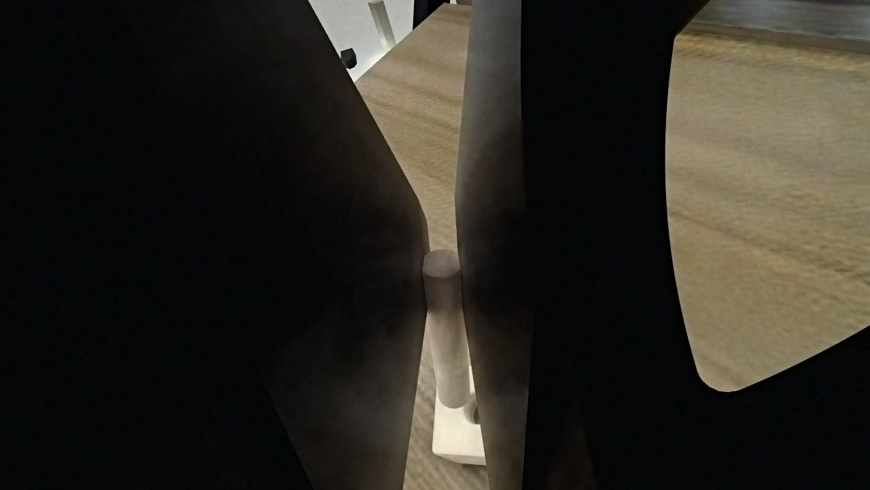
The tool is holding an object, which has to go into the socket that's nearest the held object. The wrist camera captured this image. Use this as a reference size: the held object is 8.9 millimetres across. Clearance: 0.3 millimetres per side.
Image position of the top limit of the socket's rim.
[476, 391]

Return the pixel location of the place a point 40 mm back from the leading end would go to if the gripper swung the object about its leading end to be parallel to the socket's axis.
[393, 345]

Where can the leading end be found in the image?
[454, 394]

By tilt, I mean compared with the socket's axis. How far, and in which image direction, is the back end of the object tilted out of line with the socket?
14° to the right

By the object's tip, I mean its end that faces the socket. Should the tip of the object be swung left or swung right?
It should be swung right.

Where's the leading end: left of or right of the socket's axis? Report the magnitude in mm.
right, 0.4 mm

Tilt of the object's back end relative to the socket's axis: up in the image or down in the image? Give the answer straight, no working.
up

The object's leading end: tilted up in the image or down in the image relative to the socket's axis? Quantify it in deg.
down, 18 deg

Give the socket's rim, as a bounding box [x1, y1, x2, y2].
[462, 391, 492, 424]

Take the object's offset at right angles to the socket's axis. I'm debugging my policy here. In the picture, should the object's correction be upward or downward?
Upward

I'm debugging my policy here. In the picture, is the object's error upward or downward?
Downward

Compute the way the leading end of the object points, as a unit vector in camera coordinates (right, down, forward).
[0.08, 0.78, 0.61]

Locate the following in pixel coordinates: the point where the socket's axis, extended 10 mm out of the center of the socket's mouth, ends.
[469, 400]

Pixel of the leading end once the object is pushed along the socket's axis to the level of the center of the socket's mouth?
[478, 413]

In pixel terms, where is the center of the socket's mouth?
[477, 407]

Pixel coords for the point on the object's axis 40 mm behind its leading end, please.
[443, 290]
